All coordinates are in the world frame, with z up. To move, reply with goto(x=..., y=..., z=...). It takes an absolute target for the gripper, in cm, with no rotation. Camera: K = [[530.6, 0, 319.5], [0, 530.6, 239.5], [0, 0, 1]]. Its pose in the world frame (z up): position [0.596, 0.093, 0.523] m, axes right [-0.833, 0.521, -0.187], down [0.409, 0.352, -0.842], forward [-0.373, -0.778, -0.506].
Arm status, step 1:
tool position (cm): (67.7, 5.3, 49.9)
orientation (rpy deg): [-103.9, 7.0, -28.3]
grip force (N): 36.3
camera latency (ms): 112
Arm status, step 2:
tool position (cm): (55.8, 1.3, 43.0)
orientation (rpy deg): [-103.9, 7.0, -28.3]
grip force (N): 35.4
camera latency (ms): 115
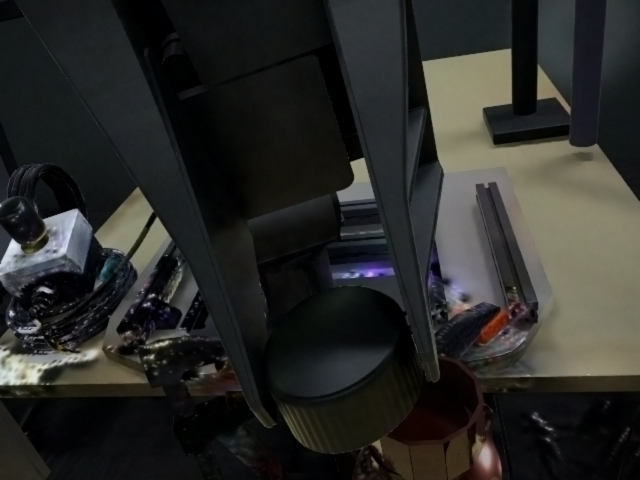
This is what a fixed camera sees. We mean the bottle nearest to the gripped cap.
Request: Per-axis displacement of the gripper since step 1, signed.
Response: (-11.9, -4.0, -6.9)
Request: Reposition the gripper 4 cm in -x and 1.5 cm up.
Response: goto(x=51.8, y=1.3, z=44.5)
